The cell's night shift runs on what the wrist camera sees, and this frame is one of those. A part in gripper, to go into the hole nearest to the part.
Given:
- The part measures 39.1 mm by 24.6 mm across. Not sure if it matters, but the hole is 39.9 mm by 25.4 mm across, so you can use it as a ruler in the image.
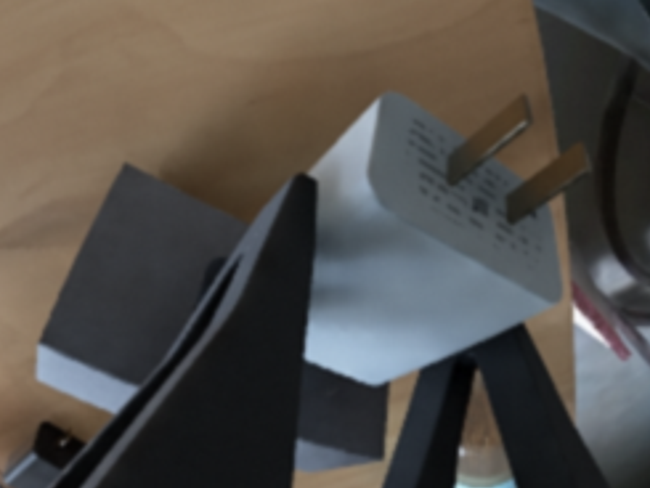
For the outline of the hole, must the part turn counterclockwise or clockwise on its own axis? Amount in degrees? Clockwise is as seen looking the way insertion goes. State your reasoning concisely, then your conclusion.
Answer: Across its leading end, its midline runs from (235, 271) to (390, 342)
Matched to the hole, that would run from (234, 275) to (390, 338)
So it's rolled about 3° clockwise
So: 3° counterclockwise
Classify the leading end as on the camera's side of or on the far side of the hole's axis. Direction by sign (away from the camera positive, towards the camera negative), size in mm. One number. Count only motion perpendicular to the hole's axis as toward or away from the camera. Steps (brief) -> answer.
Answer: Leading end at (317, 310), hole at (274, 327)
Gap along the axis ≈ 17.5 mm
Pushed straight in, it lands at (281, 334)
Its miss has a component of 1.7 px away from the camera
Scale that way ≈ 3.49 px/mm
Offset = 1.7 / 3.49 = 0.5 mm
So: 0.5
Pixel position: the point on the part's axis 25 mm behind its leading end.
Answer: (388, 262)
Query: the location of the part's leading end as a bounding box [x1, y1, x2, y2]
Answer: [218, 225, 394, 391]
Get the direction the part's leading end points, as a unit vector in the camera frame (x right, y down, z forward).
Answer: [-0.58, 0.54, 0.61]
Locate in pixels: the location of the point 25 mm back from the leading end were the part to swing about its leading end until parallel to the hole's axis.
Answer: (387, 262)
